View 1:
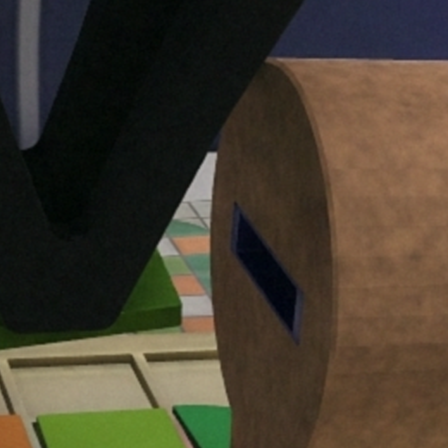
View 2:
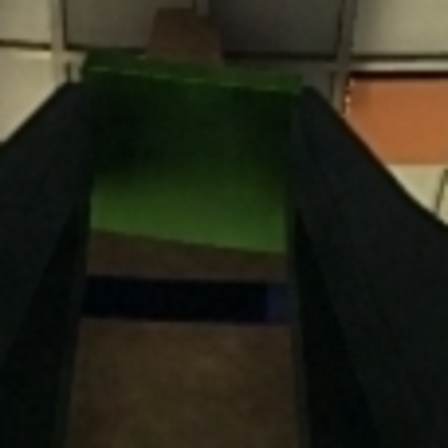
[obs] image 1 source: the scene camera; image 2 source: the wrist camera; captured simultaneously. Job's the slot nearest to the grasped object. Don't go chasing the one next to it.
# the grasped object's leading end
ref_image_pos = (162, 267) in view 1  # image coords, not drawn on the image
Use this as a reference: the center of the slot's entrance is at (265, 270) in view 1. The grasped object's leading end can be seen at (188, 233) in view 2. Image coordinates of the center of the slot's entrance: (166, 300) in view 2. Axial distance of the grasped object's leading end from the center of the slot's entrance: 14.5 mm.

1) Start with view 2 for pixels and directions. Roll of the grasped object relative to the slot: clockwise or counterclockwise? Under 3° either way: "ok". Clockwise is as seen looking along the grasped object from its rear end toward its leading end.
Clockwise

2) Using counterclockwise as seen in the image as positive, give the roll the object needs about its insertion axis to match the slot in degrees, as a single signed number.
7

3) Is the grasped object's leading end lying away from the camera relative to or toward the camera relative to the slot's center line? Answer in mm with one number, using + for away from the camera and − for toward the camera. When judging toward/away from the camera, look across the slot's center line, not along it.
+0.3

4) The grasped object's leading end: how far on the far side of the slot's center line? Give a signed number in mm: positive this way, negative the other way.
+0.3

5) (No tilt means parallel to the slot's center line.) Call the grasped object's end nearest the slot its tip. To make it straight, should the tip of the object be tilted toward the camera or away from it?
The tip should be tilted 5° away from the camera.

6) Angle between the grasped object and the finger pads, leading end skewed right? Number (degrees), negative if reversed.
-1

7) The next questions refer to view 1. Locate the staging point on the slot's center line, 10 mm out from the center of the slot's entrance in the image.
(197, 271)

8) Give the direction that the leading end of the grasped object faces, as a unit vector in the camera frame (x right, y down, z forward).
[0.94, -0.13, 0.31]

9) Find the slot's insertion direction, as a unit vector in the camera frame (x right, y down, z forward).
[0.93, -0.05, 0.37]

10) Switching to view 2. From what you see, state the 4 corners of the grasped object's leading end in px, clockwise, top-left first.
(95, 210), (288, 235), (286, 255), (88, 228)

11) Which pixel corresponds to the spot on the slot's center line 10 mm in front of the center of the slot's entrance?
(166, 256)

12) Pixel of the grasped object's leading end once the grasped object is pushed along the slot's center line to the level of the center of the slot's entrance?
(187, 298)

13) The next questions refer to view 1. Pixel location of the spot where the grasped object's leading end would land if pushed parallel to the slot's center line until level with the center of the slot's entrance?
(259, 265)

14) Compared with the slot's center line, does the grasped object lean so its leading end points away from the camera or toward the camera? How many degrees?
Toward, 3°

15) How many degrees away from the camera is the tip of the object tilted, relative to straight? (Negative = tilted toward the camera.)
-3°
